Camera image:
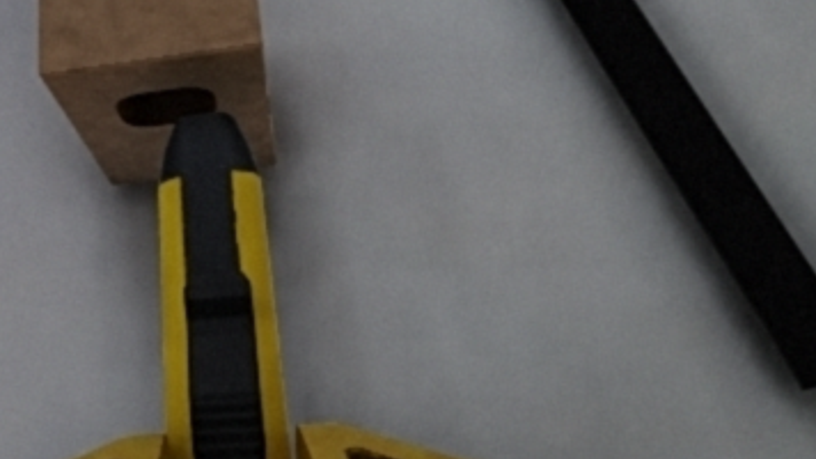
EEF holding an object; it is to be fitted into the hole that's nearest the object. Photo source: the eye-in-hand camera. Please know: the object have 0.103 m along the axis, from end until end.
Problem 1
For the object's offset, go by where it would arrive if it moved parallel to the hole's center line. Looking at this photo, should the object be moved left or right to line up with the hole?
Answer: It should be moved left.
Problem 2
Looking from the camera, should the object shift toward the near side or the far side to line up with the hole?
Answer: Far side
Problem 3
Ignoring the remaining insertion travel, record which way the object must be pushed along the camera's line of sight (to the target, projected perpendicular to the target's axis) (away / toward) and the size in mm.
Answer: Away, 6.5 mm
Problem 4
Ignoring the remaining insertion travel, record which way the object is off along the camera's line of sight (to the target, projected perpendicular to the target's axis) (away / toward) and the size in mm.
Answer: Toward, 6.5 mm
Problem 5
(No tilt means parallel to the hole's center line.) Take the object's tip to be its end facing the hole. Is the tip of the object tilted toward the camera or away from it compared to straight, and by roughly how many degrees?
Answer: Away from the camera, 4°
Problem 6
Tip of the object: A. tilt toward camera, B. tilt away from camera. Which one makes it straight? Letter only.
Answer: A
